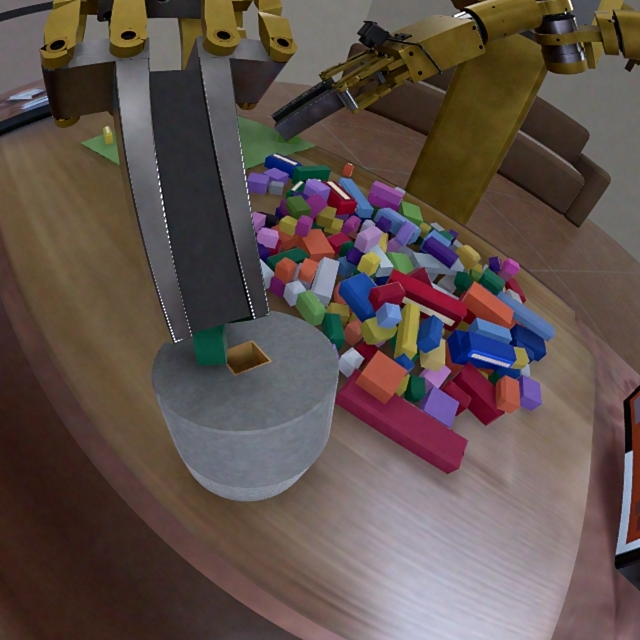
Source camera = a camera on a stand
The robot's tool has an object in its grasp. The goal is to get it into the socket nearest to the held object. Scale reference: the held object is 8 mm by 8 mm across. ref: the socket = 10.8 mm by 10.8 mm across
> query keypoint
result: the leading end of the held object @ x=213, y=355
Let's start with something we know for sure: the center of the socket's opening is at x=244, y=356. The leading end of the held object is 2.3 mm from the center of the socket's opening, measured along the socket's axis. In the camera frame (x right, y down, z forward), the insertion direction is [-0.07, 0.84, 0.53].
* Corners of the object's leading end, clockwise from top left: x=201, y=347, x=228, y=346, x=226, y=364, x=197, y=365
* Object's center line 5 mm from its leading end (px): x=210, y=341
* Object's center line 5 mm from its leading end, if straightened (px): x=211, y=341
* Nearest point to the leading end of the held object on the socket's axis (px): x=243, y=350
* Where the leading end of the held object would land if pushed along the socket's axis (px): x=214, y=361
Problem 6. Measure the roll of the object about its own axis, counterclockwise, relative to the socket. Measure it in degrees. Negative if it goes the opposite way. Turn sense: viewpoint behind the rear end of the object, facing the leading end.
-28
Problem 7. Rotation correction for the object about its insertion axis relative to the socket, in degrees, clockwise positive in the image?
-28
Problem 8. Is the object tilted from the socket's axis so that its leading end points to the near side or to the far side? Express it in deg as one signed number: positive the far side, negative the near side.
0
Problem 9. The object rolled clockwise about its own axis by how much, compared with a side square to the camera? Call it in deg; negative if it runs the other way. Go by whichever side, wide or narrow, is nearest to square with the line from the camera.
11
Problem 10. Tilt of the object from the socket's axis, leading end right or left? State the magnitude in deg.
Right, 1 degree
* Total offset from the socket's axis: 9 mm
